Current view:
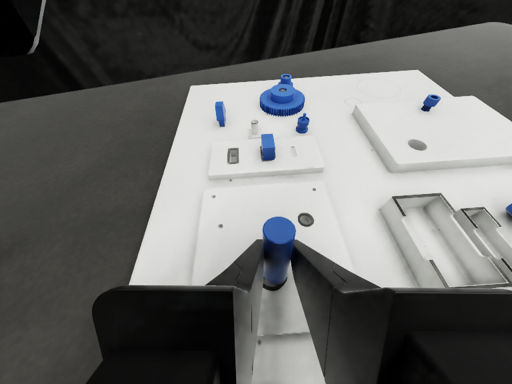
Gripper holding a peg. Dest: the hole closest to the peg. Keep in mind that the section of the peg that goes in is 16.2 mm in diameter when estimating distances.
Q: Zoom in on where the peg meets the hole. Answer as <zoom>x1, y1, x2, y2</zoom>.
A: <zoom>240, 200, 340, 300</zoom>
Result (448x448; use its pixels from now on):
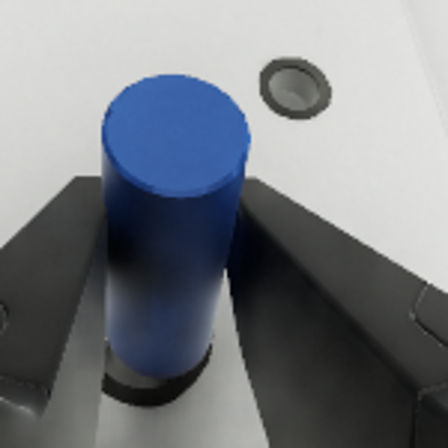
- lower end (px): (158, 323)
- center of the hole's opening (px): (141, 325)
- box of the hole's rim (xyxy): [85, 268, 197, 387]
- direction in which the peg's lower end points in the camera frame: [0.04, 0.73, 0.68]
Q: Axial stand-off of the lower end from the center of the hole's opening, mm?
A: Can't tell exactly from nearly end-on: probably 0 to 4 mm. A look from the side would help.
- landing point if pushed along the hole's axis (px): (157, 326)
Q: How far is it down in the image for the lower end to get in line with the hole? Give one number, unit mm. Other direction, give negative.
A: -0.1
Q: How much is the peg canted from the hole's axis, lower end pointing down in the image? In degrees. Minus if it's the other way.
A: 12
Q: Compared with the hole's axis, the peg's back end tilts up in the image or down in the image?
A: up
